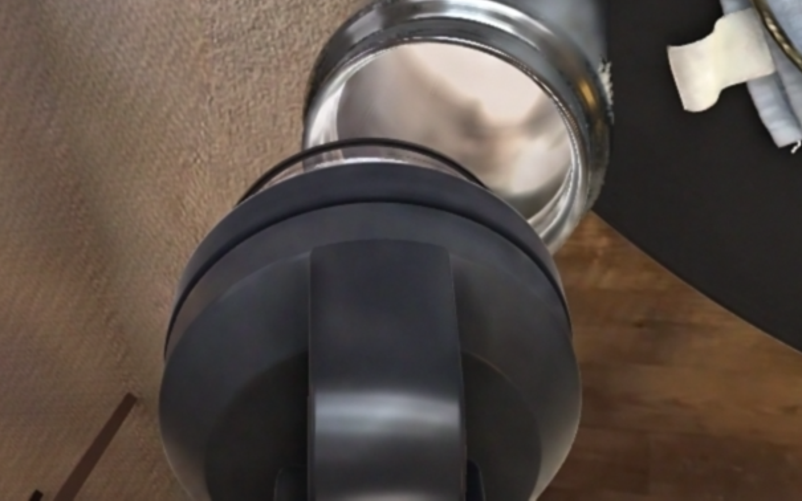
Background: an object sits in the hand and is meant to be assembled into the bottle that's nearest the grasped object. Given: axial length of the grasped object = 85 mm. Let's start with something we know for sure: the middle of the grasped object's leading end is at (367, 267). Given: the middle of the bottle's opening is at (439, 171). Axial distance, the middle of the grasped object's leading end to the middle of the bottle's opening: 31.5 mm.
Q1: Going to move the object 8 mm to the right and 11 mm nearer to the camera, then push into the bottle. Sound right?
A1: Not yet. Tilt the object's tail end 14° to the left and 6° further from the camera, pivoting on its leading end. Then make that move, and slide it straight in.
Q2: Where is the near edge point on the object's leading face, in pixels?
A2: (409, 138)
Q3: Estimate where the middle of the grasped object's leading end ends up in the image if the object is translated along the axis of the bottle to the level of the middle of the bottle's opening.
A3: (397, 194)
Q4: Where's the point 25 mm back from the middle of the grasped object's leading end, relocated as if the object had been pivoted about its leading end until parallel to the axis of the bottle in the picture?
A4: (337, 343)
